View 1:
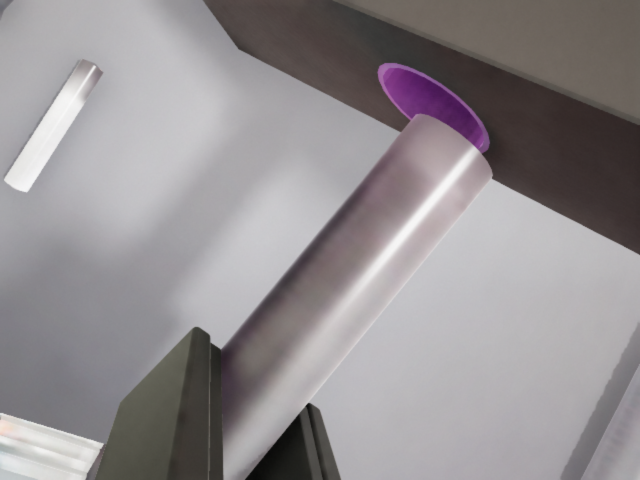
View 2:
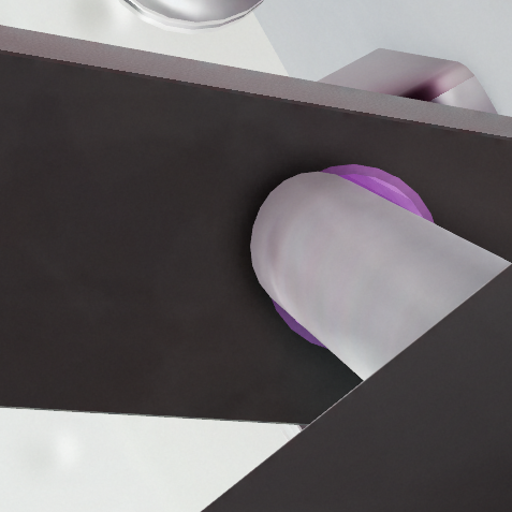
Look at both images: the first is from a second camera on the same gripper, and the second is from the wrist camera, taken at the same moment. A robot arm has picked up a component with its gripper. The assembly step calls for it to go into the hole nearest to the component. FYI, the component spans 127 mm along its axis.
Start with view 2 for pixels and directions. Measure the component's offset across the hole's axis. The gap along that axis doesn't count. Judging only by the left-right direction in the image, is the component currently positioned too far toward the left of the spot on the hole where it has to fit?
Yes
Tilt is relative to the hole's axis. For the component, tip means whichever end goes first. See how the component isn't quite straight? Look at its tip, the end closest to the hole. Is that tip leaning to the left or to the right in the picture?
Left
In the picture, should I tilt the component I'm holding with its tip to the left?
No
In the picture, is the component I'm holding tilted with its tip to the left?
Yes
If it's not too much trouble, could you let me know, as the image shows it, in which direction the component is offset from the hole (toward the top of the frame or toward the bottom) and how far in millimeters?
Toward the top of the frame, 4 mm
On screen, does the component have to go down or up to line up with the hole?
Down
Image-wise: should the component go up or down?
Down
